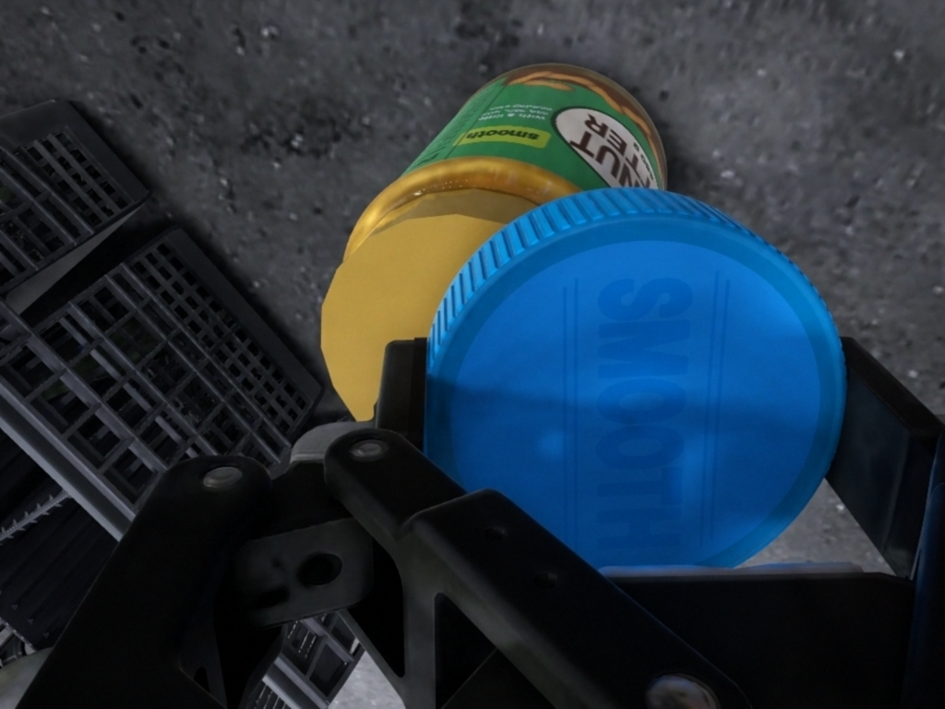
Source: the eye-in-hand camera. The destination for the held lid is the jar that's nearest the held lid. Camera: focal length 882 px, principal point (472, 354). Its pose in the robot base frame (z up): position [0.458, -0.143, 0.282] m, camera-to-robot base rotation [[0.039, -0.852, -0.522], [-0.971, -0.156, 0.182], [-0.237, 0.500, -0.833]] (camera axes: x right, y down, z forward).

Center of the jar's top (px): (464, 359)
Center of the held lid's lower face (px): (613, 375)
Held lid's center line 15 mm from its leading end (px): (629, 408)
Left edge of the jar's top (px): (320, 309)
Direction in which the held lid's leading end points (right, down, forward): [-0.03, -0.36, 0.93]
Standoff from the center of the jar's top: 14 mm
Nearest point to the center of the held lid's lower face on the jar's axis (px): (447, 395)
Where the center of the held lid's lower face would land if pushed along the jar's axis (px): (620, 339)

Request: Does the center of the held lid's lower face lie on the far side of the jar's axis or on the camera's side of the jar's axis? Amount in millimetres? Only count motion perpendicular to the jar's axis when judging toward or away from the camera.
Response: 17 mm to the camera's side

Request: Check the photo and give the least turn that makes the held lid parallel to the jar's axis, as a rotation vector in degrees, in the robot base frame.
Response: [-15, -11, 0]

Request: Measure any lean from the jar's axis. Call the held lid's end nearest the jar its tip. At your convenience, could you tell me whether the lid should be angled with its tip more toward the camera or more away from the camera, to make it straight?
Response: Toward

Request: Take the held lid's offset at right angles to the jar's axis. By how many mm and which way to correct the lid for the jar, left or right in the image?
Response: 29 mm left

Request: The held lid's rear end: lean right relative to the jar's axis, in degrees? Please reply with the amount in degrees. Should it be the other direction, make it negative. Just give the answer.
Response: +12

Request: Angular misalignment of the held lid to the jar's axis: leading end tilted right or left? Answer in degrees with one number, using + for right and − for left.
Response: -12

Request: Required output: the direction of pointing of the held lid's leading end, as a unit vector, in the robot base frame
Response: [-0.18, 0.26, -0.95]

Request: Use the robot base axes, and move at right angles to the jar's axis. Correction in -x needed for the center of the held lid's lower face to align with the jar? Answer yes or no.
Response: Yes
